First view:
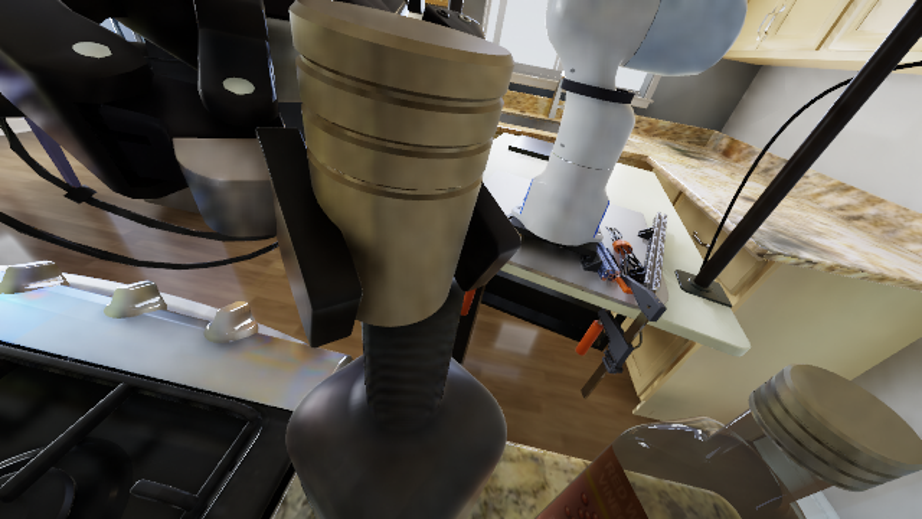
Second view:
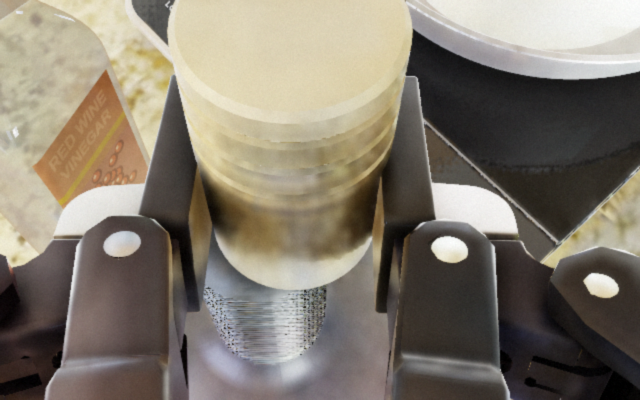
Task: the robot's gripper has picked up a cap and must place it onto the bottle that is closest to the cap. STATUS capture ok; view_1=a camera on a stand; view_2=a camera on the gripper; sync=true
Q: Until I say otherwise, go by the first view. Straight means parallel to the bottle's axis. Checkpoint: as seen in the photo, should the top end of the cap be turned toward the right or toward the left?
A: left
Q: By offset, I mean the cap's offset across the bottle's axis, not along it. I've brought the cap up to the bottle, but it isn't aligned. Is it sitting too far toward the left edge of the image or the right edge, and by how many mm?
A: The left edge, 6 mm
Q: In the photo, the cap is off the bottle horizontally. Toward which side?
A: The left side
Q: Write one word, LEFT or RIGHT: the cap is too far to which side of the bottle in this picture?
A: LEFT
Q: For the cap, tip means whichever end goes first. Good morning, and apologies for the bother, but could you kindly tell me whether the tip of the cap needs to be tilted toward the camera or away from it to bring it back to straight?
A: Toward
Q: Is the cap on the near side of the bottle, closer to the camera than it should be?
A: Yes
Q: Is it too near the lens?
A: Yes
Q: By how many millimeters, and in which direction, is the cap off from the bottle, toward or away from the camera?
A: 4 mm toward the camera
